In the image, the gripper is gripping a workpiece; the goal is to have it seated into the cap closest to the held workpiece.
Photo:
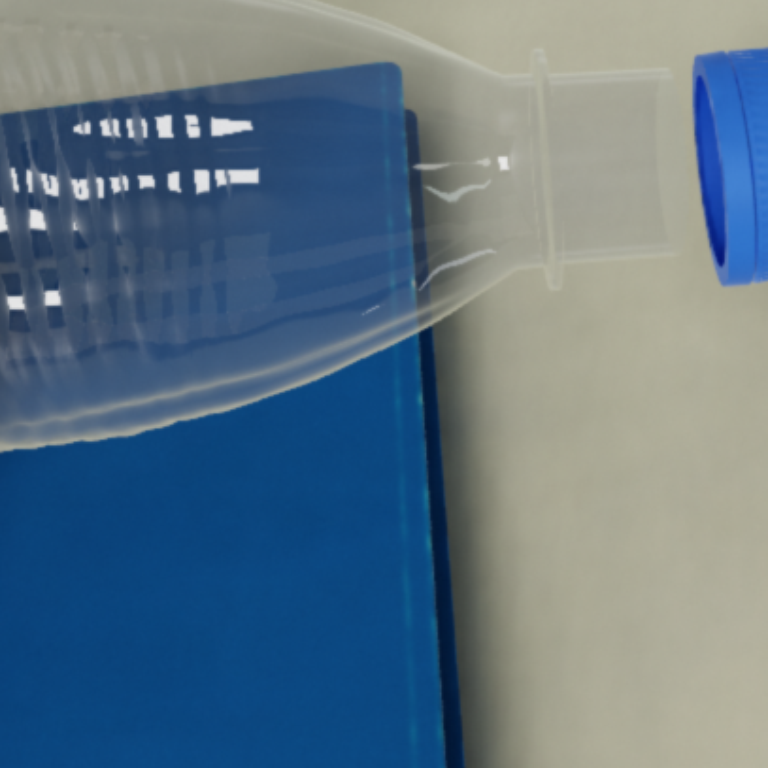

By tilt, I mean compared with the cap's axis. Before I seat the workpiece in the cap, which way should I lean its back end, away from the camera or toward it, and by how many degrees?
Away from the camera, by 4.6 degrees.

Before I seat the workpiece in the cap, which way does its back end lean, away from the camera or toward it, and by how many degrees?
Toward the camera, by 4.6 degrees.

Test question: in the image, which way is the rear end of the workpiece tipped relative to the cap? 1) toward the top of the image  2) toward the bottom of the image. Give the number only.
1

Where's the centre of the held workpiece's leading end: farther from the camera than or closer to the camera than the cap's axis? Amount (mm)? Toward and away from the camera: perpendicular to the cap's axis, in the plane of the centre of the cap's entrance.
Can't tell exactly from this view: somewhere between 3 mm closer and 7 mm farther. I'd look again from closer, or from another side.

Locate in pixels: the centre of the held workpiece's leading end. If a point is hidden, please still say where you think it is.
(671, 162)

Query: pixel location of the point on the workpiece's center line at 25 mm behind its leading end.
(485, 175)

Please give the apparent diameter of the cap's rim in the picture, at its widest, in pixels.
194

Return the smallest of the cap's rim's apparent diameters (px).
21

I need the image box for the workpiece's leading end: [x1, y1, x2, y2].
[655, 68, 688, 256]

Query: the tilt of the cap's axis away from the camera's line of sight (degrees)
83.8

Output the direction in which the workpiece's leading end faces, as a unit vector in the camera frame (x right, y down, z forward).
[0.99, -0.09, 0.14]

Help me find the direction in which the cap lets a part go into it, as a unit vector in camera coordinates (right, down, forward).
[0.99, -0.13, 0.05]

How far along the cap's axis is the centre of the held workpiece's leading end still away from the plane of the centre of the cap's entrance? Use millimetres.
5 mm

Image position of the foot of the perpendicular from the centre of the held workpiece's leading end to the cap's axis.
(672, 176)

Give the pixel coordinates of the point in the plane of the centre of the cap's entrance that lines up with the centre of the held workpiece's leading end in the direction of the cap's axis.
(709, 157)

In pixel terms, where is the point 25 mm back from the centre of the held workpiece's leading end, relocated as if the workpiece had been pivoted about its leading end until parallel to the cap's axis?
(486, 185)
